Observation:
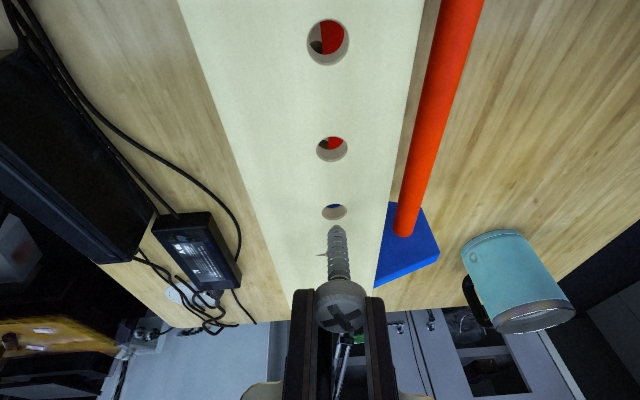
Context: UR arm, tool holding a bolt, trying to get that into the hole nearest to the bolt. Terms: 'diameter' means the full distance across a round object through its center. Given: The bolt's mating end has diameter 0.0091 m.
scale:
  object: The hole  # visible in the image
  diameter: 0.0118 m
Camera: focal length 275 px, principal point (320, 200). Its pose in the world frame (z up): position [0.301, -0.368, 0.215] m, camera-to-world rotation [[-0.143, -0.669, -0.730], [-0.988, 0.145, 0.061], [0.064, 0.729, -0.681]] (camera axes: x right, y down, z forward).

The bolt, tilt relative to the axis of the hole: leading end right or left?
Right

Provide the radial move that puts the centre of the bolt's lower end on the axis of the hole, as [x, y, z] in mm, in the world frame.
[-0.3, 0.0, 0.0]

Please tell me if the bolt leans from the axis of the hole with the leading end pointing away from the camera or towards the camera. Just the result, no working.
Away

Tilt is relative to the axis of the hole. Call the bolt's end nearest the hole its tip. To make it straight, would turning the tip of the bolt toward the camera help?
Yes

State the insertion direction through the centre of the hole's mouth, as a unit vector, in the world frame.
[0.00, 0.00, -1.00]

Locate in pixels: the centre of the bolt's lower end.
(336, 229)

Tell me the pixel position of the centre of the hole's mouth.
(334, 212)

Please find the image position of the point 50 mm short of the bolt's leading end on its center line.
(341, 318)

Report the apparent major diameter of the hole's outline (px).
23 px

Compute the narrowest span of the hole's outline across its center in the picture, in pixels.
15 px

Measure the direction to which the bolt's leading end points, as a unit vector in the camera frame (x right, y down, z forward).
[0.02, -0.51, 0.86]

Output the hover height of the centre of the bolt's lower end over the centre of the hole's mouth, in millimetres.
11.3 mm

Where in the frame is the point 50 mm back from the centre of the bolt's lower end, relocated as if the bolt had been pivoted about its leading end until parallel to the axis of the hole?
(350, 337)

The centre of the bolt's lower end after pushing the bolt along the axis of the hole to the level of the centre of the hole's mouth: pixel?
(334, 212)
